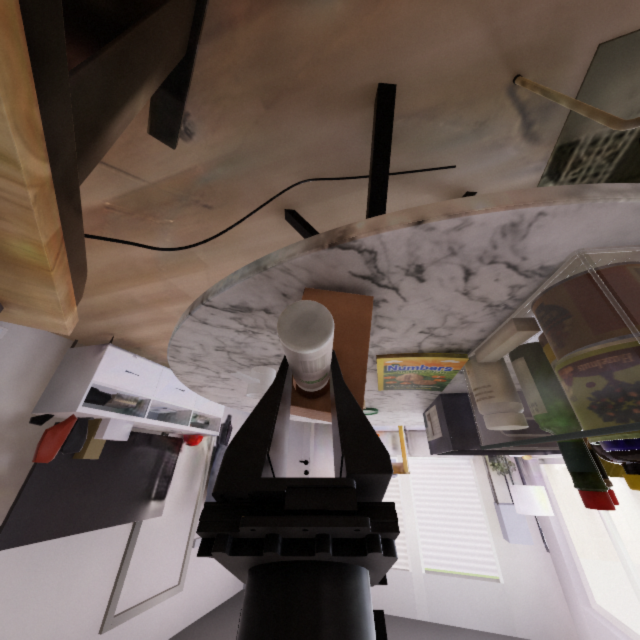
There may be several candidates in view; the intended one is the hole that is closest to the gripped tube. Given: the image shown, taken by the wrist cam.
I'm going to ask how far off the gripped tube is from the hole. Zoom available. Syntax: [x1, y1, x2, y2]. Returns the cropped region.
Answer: [230, 300, 370, 440]
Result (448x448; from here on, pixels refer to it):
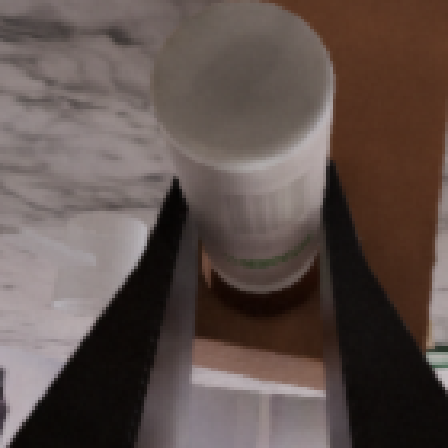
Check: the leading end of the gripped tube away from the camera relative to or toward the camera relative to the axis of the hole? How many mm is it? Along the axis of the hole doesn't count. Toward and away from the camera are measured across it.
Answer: Away, 2.8 mm
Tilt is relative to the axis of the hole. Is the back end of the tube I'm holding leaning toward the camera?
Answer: Yes.
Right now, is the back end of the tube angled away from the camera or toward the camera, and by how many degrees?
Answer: Toward the camera, 1.6 degrees
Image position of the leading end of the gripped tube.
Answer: [261, 234]
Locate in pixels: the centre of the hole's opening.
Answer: [263, 253]
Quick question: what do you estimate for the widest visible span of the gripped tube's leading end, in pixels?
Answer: 116 px
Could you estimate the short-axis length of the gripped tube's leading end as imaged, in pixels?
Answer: 112 px
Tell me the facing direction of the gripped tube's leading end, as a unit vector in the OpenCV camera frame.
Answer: [0.01, 0.49, 0.87]
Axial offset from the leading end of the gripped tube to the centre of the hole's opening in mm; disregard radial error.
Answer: Unclear at this size: about 0 to 12 mm. A closer look would settle it.
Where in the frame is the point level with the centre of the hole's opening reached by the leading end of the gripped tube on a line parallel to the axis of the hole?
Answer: [263, 242]
